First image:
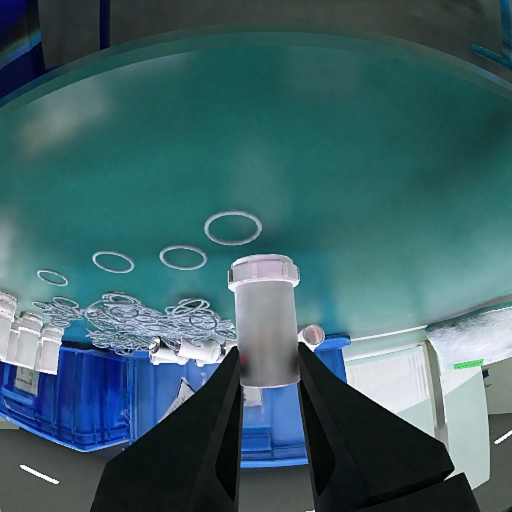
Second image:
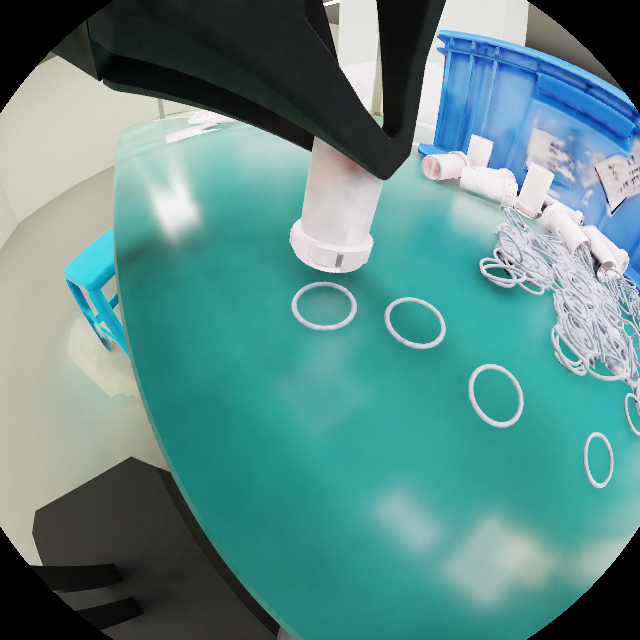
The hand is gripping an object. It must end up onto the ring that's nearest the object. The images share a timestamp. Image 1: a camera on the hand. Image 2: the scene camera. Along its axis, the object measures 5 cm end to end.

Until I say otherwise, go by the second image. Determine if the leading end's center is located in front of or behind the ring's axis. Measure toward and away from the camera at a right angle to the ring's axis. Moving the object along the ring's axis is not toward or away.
Behind

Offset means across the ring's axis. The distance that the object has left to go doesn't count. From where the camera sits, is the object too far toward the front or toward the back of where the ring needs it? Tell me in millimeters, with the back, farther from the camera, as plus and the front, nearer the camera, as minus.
+15.7 mm

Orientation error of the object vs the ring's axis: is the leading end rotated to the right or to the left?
Left

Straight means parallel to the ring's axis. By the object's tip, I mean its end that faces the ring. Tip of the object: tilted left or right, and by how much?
Left by 8°

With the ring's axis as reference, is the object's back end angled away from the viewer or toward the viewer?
Away

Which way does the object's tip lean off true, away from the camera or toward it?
Toward

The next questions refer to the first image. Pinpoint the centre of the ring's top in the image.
(232, 230)

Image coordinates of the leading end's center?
(261, 263)

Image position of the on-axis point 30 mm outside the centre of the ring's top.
(234, 299)

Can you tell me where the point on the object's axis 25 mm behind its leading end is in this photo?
(266, 321)

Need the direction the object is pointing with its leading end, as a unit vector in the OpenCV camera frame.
[-0.06, -0.95, 0.31]

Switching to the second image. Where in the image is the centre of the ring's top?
(324, 303)

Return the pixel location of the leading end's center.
(328, 254)

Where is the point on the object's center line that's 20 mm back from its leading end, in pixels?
(339, 206)

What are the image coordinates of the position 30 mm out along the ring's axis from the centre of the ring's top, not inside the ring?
(327, 232)

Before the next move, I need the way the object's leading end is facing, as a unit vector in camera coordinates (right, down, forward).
[-0.17, 0.72, 0.68]

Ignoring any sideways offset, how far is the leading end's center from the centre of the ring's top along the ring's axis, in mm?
10.5 mm

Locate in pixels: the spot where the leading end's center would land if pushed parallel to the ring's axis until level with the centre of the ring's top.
(327, 275)

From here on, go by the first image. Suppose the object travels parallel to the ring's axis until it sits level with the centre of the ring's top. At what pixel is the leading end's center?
(260, 242)
